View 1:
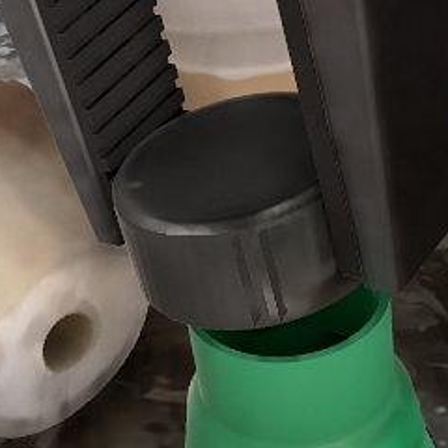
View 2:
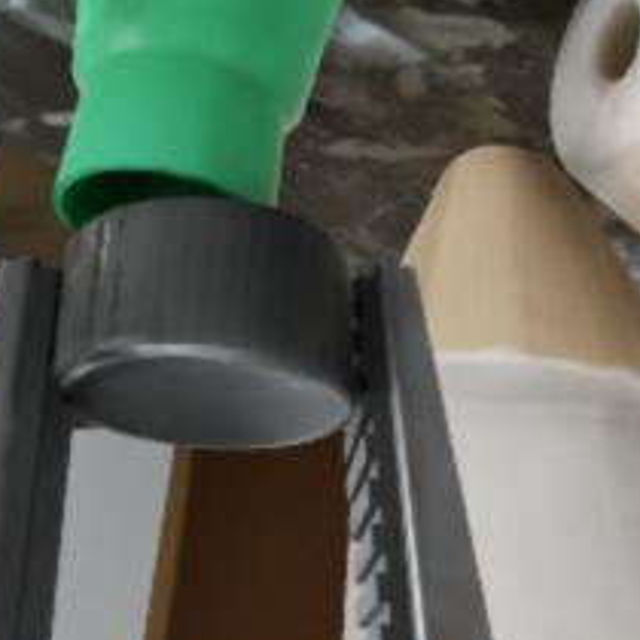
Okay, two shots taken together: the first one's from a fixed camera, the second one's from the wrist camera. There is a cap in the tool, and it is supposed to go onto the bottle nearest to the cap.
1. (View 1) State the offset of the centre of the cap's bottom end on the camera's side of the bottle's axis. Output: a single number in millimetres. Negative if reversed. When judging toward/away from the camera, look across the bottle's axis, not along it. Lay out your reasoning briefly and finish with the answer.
View 1: leading end at (257, 252), bottle at (283, 294)
View 2: leading end at (207, 264), bottle at (160, 222)
Let g be the gap along the axis, d the offset away from view 1's camera, and s the offset to the right in view 1
s ≈ -2.8 mm
In view 1 it looks 6.7 mm out along the axis: 0.75 g + 0.66 d + 0.01 s = 6.7
In view 2 it looks 6.8 mm across the axis (right is positive): 0.68 d - 0.73 s = 6.8
Solving: g = 2.8 mm, d = 7.0 mm
Answer: -7.0
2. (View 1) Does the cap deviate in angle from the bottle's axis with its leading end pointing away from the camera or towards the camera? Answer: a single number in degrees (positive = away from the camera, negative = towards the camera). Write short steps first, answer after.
Leading end at (257, 252)
10 mm back along its center line: (243, 197)
If it were straight, that would be at (250, 198)
The difference has a component of 2.4 px away from the camera
At about 4.15 px/mm, that's 2.4 / 4.15 = 0.6 mm
Its rear end leans asin(0.6 / 10) = 3° that way, so its leading end points towards the camera
Answer: -3
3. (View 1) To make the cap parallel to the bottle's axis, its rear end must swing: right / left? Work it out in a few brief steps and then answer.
Leading end at (257, 252)
10 mm back along its center line: (243, 197)
If it were straight, that would be at (250, 198)
The difference has a component of 7.1 px left
At about 7.35 px/mm, that's 7.1 / 7.35 = 1.0 mm
Its rear end leans asin(1.0 / 10) = 6° that way, so its leading end points right
Answer: right
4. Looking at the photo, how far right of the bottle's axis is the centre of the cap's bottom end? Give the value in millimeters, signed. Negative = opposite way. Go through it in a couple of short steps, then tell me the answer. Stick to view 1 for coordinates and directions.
Leading end at (257, 252), bottle at (283, 294)
Gap along the axis ≈ 2.8 mm
Pushed straight on, it lands at (259, 266)
Its miss has a component of 20.2 px left
Scale that way ≈ 7.2 px/mm
Offset = 20.2 / 7.2 = 2.8 mm
Answer: -2.8
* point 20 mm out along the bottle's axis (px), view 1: (270, 183)
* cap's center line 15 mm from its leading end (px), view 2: (203, 386)
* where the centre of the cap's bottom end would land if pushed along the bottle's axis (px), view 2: (211, 243)
